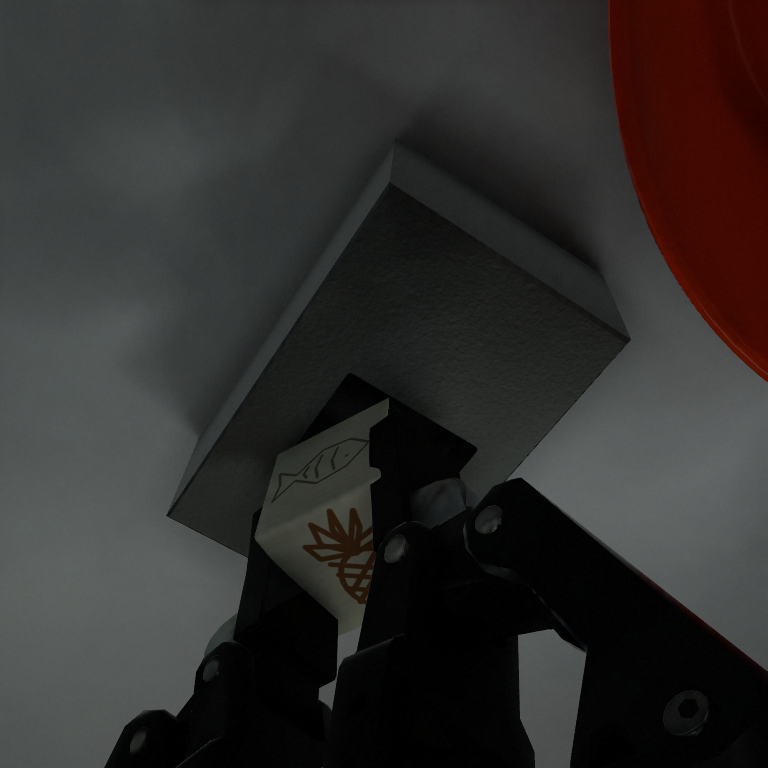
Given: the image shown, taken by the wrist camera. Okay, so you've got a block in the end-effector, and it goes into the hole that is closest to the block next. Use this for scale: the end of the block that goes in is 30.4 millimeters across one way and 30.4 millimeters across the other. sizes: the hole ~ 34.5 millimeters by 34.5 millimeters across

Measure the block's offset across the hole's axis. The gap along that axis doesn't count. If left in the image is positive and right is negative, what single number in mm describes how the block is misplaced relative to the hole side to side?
+0.9 mm
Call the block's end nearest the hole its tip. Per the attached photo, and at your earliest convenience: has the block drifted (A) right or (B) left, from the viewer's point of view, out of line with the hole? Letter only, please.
B
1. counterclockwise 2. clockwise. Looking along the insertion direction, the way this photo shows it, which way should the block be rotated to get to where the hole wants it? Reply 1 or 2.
1
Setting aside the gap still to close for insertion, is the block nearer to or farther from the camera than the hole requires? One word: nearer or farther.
farther
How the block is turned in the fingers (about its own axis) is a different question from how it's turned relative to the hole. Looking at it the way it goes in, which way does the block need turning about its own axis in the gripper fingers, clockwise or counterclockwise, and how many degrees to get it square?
8° counterclockwise
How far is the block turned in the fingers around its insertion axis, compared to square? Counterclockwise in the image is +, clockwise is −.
-8°
